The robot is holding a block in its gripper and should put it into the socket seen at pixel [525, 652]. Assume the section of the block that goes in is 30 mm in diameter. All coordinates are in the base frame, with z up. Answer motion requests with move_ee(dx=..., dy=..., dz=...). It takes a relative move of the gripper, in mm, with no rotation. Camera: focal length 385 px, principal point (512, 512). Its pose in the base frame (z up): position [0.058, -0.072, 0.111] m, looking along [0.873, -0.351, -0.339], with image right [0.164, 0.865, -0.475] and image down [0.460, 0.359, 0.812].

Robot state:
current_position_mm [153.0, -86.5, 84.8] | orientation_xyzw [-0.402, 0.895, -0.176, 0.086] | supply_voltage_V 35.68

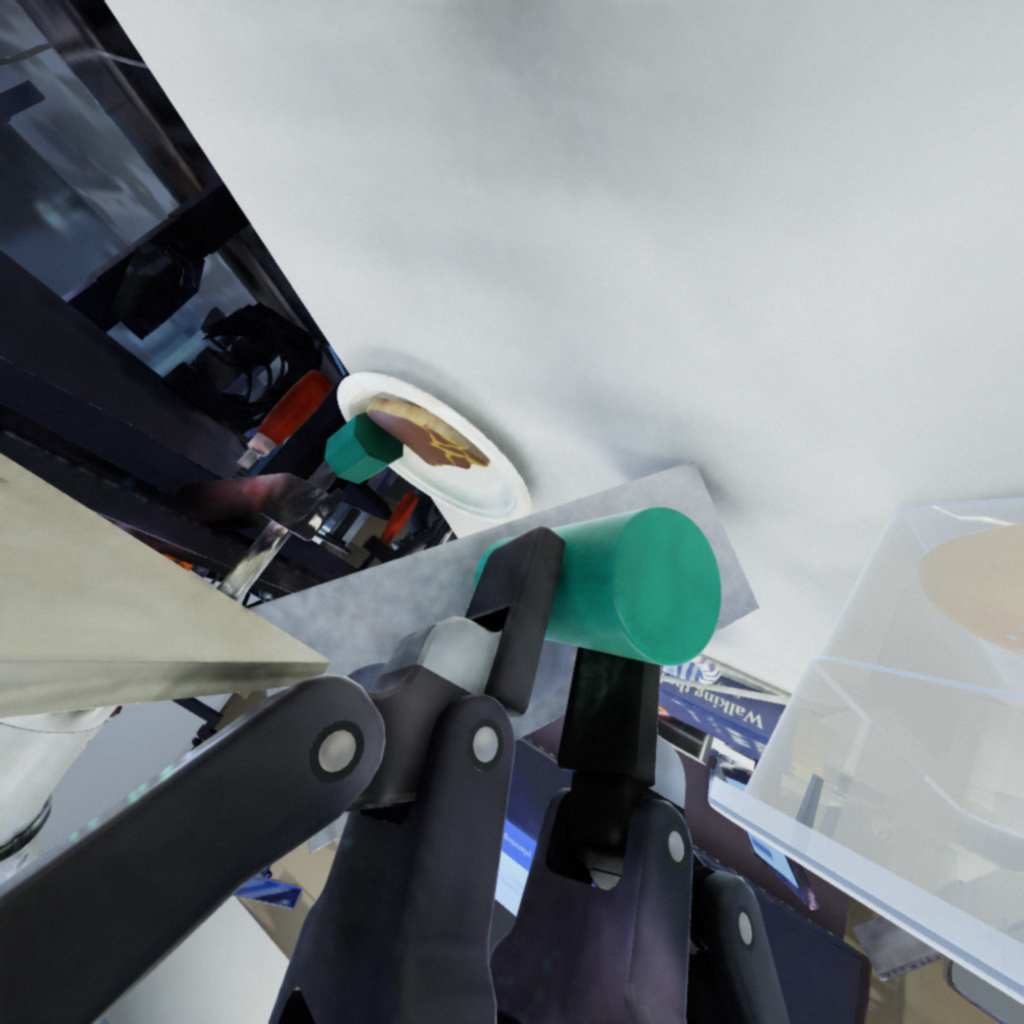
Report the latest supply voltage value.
35.68 V

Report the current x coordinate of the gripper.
153.0 mm

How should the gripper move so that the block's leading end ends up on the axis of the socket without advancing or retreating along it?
move_ee(dx=7.5, dy=13.6, dz=16.4)
